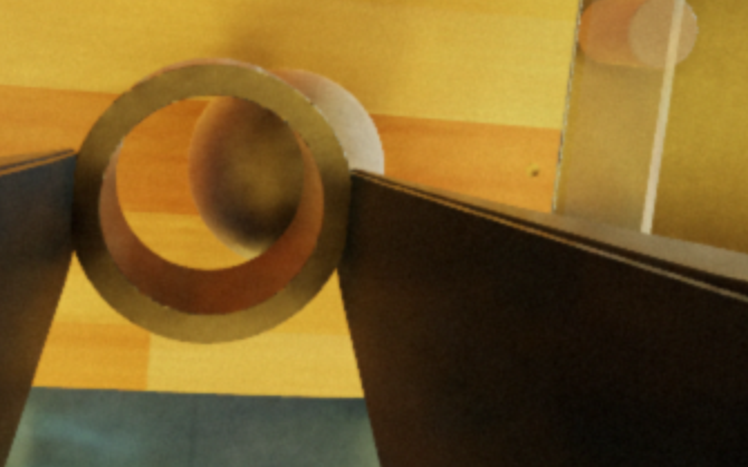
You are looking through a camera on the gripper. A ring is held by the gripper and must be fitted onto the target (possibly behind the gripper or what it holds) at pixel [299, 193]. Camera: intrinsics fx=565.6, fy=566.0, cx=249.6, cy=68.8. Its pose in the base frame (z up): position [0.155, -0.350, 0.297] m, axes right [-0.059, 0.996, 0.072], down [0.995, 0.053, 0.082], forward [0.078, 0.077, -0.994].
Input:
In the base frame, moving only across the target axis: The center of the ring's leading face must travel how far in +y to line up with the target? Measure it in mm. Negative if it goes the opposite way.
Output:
16

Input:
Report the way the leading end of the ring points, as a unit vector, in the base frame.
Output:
[0.01, -0.01, -1.00]

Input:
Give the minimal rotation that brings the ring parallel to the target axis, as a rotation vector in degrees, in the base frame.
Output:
[1, 0, 0]

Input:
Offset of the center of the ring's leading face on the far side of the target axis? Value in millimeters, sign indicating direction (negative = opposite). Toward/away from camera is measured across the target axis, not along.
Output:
-8

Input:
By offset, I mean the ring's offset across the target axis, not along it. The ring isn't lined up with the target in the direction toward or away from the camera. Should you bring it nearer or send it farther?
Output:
Farther

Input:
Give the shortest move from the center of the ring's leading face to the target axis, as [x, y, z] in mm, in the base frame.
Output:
[2.5, 15.6, 0.0]

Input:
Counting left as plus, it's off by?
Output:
14 mm

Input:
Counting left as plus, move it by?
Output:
-14 mm

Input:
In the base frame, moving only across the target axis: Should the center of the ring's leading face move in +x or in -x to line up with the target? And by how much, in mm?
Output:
+x, 3 mm

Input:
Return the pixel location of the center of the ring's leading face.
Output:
(211, 178)

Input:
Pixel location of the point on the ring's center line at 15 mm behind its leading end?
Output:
(213, 205)

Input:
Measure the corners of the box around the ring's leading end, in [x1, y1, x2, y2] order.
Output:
[89, 58, 329, 294]

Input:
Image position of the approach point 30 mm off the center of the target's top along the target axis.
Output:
(338, 267)

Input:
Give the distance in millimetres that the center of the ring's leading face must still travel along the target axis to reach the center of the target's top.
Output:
1 mm

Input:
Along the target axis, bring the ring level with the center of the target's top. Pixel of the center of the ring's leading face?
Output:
(211, 175)

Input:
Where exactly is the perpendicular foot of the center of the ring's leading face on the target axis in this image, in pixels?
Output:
(300, 195)
